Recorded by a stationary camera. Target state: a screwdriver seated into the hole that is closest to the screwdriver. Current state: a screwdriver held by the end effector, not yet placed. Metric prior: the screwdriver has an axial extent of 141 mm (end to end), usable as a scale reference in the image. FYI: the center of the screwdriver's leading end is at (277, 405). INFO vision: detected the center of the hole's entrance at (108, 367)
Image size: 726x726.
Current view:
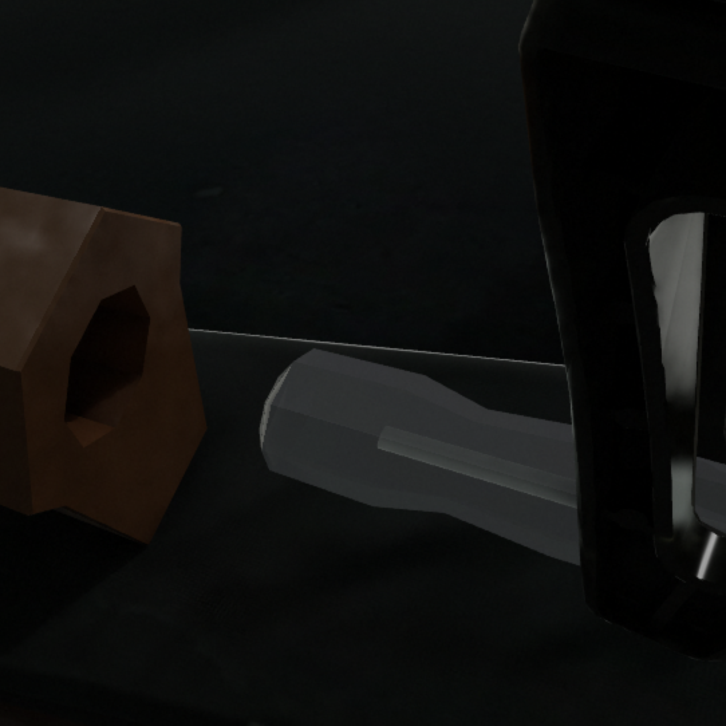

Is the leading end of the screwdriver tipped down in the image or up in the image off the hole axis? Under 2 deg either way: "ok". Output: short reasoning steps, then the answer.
Leading end at (277, 405)
30 mm back along its center line: (519, 477)
If it were straight, that would be at (520, 475)
The difference has a component of 2.9 px down in the image
At about 8.71 px/mm, that's 2.9 / 8.71 = 0.3 mm
Its tail end leans asin(0.3 / 30) = 1° that way, so its leading end points up in the image
=> ok
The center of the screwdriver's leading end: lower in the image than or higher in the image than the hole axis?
higher
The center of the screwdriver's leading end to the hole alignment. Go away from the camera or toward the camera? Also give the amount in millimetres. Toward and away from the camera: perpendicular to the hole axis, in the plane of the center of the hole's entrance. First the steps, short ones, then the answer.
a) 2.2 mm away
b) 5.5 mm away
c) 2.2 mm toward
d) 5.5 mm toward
Leading end at (277, 405), hole at (108, 367)
Gap along the axis ≈ 22.7 mm
Pushed straight in, it lands at (127, 363)
Its miss has a component of 16.6 px away from the camera
Scale that way ≈ 3.0 px/mm
Offset = 16.6 / 3.0 = 5.5 mm
=> d
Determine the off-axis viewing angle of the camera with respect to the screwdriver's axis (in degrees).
72
